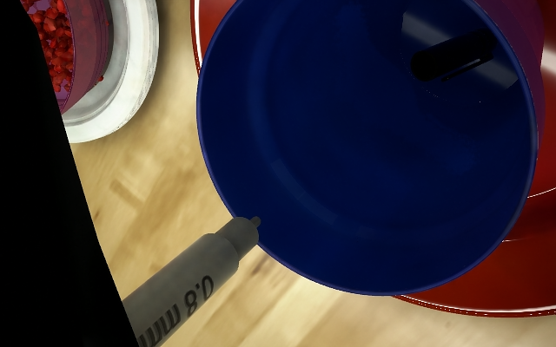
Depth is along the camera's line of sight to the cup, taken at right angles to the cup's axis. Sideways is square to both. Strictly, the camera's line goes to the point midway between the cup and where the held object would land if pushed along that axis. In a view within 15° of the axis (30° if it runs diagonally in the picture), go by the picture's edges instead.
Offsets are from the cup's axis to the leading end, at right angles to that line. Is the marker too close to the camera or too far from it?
Too far

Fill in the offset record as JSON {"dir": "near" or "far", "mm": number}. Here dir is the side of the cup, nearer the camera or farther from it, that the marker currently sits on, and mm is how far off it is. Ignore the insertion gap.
{"dir": "far", "mm": 27.8}

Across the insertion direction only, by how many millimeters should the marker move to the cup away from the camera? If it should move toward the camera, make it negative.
-27.8 mm
